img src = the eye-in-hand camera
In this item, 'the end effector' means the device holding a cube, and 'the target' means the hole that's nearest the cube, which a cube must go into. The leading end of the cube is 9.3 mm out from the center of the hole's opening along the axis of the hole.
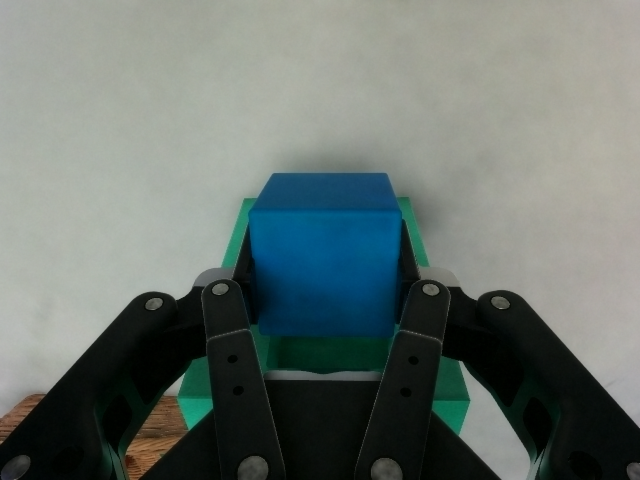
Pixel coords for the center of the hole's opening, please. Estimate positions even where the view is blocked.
(333, 317)

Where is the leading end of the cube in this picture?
(328, 302)

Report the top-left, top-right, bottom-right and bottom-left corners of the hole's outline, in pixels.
(279, 277), (388, 277), (403, 368), (265, 367)

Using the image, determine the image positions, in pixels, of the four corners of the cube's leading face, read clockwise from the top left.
(278, 273), (382, 274), (394, 339), (258, 337)

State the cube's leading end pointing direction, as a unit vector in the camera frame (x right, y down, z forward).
[0.02, 0.91, 0.40]

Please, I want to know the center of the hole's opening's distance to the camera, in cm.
18.2 cm

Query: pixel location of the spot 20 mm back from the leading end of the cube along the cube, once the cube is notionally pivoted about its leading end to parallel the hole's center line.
(327, 265)

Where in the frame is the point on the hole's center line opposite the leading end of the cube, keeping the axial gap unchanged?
(333, 302)

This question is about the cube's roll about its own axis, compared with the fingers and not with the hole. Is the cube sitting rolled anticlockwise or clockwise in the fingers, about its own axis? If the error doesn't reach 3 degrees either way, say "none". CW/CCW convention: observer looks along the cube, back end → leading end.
none

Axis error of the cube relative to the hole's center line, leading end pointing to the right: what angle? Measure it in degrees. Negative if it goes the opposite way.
0

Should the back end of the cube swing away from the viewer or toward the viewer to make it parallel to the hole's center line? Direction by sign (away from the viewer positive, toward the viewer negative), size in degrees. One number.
-12

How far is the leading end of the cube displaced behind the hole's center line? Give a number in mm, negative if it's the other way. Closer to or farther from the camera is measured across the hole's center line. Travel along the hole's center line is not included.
0.0

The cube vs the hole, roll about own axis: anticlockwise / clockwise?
clockwise

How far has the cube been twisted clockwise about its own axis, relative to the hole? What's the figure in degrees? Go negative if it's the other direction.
2
